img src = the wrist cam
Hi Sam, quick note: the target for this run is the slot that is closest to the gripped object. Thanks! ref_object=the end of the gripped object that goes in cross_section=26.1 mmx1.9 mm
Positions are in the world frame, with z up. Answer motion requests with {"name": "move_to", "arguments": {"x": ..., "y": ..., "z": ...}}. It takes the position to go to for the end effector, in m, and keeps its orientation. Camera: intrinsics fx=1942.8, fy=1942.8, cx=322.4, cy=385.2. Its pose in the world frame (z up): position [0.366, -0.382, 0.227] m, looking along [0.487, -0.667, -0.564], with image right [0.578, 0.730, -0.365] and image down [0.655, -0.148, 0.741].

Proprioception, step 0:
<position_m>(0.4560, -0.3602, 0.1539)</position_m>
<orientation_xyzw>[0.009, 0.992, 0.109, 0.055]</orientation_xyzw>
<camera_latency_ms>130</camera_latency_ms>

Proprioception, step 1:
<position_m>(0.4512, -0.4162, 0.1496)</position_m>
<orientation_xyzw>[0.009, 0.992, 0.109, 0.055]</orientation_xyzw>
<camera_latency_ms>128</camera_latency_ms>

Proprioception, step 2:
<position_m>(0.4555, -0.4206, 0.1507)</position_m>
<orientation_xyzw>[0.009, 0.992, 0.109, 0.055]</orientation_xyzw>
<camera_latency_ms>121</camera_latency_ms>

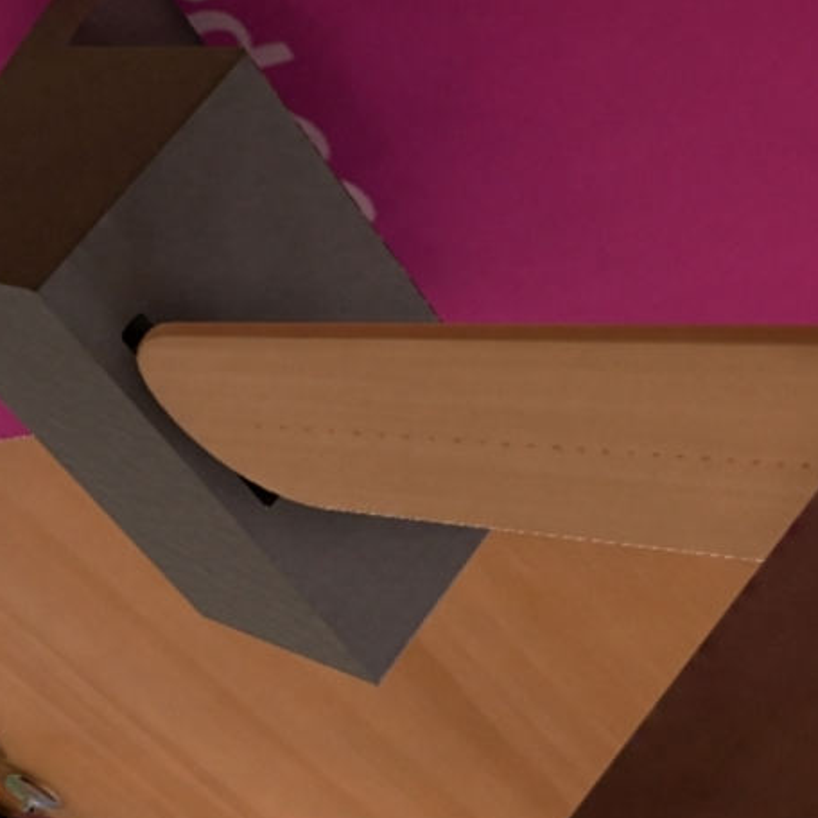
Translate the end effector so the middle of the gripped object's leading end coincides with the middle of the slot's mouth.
{"name": "move_to", "arguments": {"x": 0.4593, "y": -0.4213, "z": 0.1475}}
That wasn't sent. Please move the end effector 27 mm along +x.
{"name": "move_to", "arguments": {"x": 0.4825, "y": -0.4206, "z": 0.1507}}
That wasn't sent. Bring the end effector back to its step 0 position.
{"name": "move_to", "arguments": {"x": 0.4560, "y": -0.3602, "z": 0.1539}}
